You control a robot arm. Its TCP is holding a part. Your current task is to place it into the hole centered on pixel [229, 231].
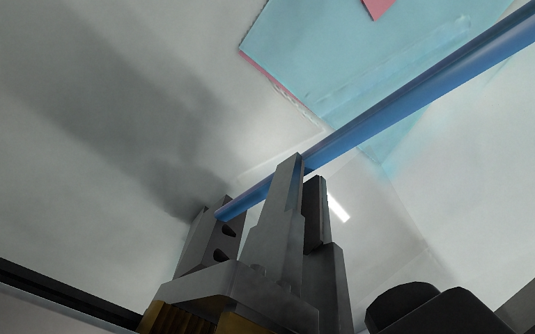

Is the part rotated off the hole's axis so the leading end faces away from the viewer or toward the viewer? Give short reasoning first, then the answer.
If it were straight, the part would be seen about 45° from end-on
It's seen about 39° from end-on
Its back end leans 45 - 39 = 6° toward the viewer, so its leading end points away from the viewer
Answer: away
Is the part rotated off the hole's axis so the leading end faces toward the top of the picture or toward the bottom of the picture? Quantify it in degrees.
4° up
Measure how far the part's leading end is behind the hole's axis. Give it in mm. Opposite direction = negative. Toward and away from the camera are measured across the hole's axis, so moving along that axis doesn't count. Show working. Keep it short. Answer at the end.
Leading end at (220, 216), hole at (229, 231)
Gap along the axis ≈ 2.3 mm
Pushed straight in, it lands at (218, 218)
Its miss has a component of 1.0 px toward the viewer
Scale that way ≈ 0.88 px/mm
Offset = 1.0 / 0.88 = 1.1 mm
Answer: -1.1
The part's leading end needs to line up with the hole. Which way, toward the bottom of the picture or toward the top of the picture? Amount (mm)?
14.4 mm down
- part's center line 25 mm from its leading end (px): (238, 205)
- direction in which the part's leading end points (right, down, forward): [-0.69, 0.49, 0.54]
